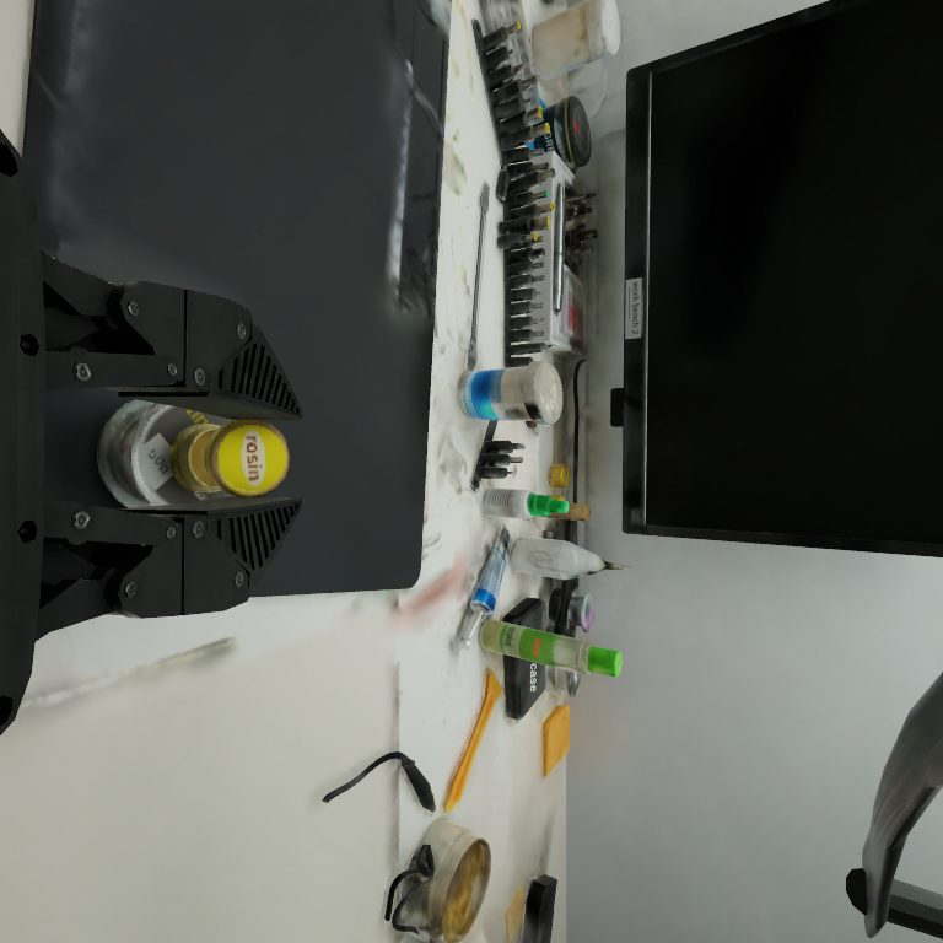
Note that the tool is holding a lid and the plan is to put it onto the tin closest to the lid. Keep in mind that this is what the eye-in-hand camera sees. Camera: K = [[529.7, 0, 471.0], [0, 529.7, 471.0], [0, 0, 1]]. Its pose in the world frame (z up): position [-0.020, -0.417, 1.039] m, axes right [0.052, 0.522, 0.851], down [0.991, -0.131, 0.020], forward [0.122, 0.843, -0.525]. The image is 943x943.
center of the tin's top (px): (218,458)
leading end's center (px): (246,458)
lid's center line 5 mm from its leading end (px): (250,458)
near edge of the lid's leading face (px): (204,458)
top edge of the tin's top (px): (218,426)
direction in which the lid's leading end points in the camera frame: [-0.64, -0.01, 0.77]
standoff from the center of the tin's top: 27.4 mm
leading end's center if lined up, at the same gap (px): (260,458)
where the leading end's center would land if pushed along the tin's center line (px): (205,457)

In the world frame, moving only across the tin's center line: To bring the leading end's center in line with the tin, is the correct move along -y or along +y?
+y

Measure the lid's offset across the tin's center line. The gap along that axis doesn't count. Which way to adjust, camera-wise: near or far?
Far.

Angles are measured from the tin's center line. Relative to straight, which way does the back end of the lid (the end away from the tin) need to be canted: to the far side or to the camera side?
Far side

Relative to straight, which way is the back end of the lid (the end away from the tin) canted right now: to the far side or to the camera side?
Camera side

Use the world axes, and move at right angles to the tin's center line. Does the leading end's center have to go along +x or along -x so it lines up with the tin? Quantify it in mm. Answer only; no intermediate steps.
+x, 0.9 mm

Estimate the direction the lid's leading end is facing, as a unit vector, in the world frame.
[0.05, 0.31, -0.95]

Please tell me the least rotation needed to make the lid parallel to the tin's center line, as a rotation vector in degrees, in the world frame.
[-18, 3, 0]

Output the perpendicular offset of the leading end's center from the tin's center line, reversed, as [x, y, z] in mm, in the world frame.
[0.9, 6.1, 0.0]
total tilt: 18 degrees
